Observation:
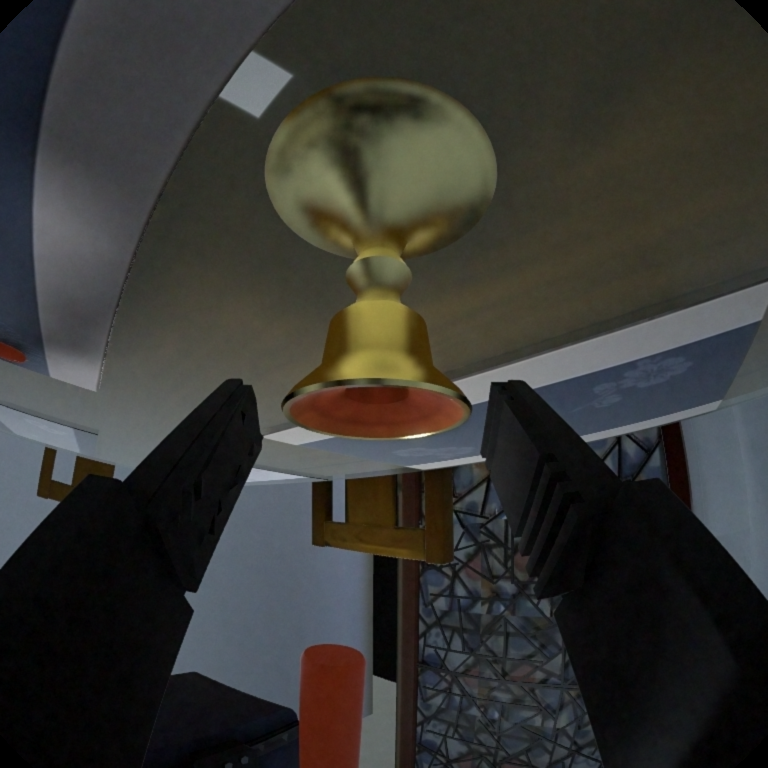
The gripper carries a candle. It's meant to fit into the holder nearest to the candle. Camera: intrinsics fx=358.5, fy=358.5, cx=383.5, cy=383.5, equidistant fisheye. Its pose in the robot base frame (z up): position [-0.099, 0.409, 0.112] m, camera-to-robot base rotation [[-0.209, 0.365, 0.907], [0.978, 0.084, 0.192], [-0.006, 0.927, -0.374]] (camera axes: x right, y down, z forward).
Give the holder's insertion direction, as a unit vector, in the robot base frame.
[0.00, 0.00, -1.00]
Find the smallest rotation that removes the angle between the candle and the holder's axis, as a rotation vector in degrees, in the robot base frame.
[-3, -3, 0]
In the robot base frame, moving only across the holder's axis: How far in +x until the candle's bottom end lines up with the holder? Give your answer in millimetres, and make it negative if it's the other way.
-2
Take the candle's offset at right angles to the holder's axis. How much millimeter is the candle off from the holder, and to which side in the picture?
7 mm to the left
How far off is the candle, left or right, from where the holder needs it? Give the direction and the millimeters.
7 mm left
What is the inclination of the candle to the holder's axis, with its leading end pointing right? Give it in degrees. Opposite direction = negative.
+3.1
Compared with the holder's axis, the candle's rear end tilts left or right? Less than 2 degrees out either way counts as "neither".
Left
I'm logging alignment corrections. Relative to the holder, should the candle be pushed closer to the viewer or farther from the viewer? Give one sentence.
It should be pushed closer to the viewer.
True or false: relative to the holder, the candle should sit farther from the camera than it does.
False
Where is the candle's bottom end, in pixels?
(333,654)
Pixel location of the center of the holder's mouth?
(376,419)
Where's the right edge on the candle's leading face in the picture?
(366,656)
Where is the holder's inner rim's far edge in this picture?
(372,438)
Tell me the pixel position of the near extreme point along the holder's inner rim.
(382,389)
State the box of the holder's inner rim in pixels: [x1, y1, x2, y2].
[293, 389, 460, 438]
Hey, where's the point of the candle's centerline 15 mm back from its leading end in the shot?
(330,719)
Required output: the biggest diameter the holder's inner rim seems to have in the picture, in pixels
167
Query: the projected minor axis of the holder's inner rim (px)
49
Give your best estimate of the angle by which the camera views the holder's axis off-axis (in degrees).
73.6
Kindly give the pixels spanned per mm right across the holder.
5.4
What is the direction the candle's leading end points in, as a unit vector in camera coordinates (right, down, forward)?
[0.06, -0.94, 0.34]
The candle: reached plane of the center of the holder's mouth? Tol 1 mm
No
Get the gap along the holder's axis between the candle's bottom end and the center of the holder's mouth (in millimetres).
44
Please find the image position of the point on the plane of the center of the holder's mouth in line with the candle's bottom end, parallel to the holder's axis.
(338,419)
